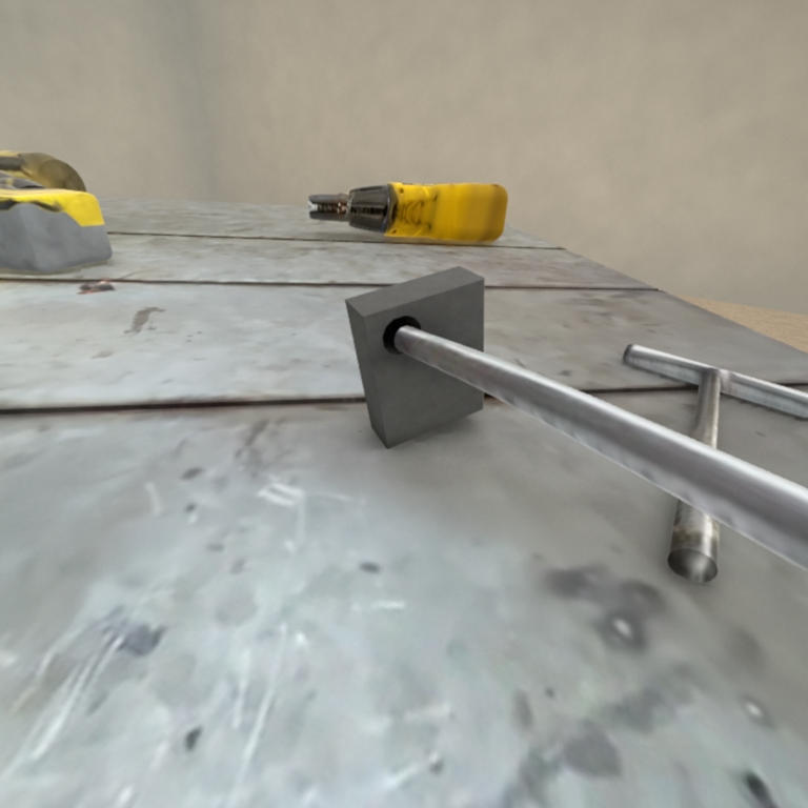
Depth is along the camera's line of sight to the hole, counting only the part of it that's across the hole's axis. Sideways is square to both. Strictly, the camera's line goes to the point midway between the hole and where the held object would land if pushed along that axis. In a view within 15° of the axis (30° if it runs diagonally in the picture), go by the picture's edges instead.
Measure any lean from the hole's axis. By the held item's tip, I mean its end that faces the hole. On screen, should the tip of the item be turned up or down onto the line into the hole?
up
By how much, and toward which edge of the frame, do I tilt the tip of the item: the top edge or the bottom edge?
6.4° toward the top edge
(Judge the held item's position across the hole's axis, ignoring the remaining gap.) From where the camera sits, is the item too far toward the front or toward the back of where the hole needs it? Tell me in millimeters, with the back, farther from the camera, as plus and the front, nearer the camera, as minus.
+1.0 mm
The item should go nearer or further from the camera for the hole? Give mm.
Nearer, 1.0 mm.
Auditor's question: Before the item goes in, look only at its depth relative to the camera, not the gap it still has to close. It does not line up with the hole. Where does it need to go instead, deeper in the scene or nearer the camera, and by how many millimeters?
Nearer the camera, 1.0 mm
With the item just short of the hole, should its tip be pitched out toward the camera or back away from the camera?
Out toward the camera
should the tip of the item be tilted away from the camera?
no
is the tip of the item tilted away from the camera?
yes
